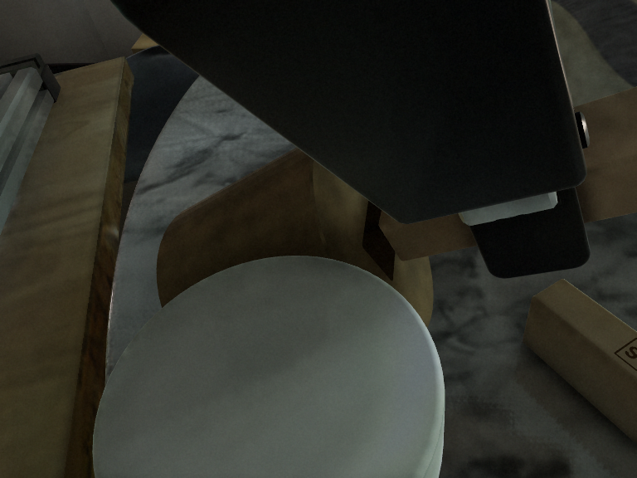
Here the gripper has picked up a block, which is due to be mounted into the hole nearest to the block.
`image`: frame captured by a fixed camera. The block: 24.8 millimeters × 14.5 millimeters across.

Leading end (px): x=395, y=212
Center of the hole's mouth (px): x=381, y=231
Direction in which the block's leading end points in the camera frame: [-0.83, 0.22, 0.52]
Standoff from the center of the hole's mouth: 5.2 mm
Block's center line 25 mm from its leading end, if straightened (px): x=483, y=176
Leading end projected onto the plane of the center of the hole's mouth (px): x=378, y=219

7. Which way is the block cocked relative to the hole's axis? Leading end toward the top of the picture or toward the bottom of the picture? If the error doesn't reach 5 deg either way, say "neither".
Up

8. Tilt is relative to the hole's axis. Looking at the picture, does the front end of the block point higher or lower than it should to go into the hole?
higher

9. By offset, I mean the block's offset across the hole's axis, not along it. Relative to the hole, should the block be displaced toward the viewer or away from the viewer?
Toward the viewer

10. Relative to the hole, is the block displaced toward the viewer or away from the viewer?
Away from the viewer
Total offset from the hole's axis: 3.6 mm
